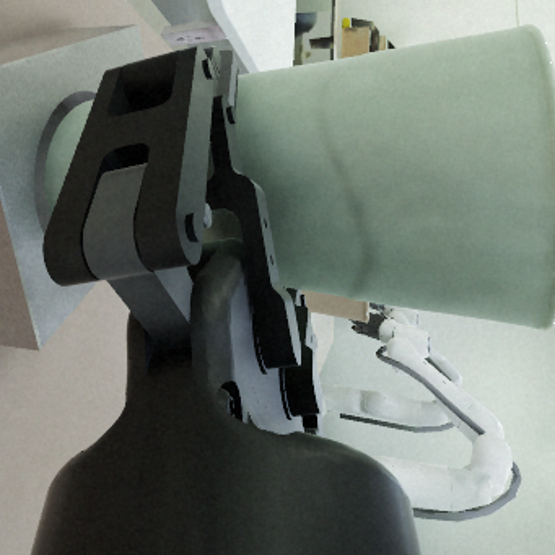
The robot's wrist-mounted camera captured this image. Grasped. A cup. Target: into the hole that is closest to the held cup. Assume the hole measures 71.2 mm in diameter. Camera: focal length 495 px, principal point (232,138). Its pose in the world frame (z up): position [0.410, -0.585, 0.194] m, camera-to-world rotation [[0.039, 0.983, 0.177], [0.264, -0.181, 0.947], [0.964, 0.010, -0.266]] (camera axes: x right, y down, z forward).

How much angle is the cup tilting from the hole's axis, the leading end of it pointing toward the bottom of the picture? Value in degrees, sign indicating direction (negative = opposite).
2
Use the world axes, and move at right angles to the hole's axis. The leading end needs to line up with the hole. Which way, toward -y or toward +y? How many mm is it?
0.1 mm +y
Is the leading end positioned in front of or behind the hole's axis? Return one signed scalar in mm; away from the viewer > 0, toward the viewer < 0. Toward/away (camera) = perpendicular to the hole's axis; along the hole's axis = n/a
0.1
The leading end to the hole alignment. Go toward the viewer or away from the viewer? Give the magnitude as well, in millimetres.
0.1 mm toward
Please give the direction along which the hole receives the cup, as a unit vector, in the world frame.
[0.00, 0.00, -1.00]
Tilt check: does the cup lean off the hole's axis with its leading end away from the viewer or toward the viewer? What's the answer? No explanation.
Away
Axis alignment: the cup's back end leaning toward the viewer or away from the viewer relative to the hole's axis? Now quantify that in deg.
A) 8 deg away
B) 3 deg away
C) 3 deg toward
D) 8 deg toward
D
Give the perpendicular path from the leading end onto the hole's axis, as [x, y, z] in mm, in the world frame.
[-0.8, 0.1, 0.0]
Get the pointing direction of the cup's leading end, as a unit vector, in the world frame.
[0.07, 0.12, -0.99]
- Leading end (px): (98,176)
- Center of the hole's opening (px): (88,174)
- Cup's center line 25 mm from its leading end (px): (149,176)
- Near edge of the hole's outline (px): (34,172)
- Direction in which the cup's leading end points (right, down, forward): [-0.92, 0.04, 0.39]
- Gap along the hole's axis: 5.1 mm
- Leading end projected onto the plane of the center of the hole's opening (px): (88,176)
